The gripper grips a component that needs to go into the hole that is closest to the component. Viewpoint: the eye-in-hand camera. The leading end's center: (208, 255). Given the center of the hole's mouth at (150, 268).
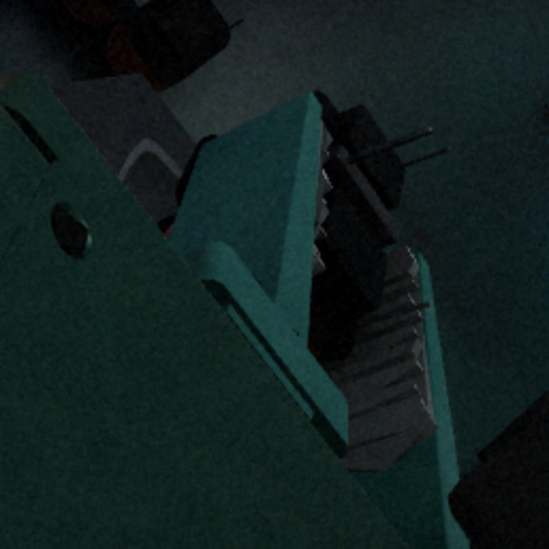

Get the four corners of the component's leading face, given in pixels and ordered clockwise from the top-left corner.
(205, 128), (276, 224), (212, 407), (120, 296)
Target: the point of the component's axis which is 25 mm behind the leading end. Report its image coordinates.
(310, 219)
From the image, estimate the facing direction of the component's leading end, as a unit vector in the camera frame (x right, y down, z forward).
[-0.79, 0.38, 0.48]
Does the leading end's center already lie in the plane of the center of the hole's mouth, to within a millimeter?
no
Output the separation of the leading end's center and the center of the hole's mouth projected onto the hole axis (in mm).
17.2
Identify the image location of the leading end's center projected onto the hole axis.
(213, 244)
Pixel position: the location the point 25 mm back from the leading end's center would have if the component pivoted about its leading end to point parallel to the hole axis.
(311, 217)
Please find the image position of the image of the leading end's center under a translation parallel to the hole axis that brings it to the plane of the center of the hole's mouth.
(144, 279)
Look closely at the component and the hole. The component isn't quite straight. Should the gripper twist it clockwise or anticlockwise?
anticlockwise
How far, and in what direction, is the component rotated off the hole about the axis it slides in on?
2 degrees clockwise
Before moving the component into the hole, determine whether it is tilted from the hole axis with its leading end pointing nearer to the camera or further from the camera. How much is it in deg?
1 degree further
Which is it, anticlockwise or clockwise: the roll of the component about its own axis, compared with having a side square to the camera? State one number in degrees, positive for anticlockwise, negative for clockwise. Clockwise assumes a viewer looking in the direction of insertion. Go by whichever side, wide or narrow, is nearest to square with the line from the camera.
32
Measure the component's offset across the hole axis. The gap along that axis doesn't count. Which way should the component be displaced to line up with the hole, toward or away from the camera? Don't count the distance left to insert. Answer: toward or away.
away
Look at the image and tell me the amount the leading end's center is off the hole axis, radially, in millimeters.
3.6
